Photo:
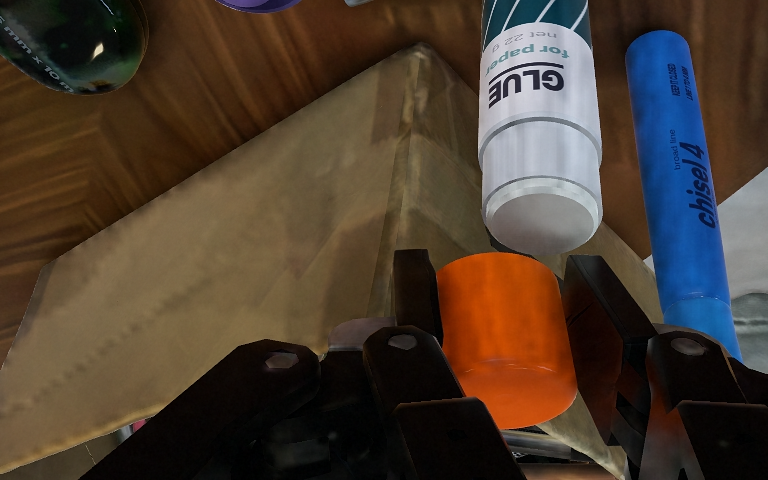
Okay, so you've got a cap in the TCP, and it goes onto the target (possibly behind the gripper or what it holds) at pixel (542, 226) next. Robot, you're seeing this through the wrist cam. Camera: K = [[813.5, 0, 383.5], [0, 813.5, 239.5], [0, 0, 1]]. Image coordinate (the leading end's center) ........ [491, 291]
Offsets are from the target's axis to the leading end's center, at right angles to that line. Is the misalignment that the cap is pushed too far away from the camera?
Yes
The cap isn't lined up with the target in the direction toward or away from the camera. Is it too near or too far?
Too far
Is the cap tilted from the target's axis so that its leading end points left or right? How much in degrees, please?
Left, 6°
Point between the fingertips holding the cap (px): [490, 294]
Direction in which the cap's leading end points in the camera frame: [0.00, -0.78, 0.63]
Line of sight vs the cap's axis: 55°
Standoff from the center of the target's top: 0.0106 m
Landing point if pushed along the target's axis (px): [492, 250]
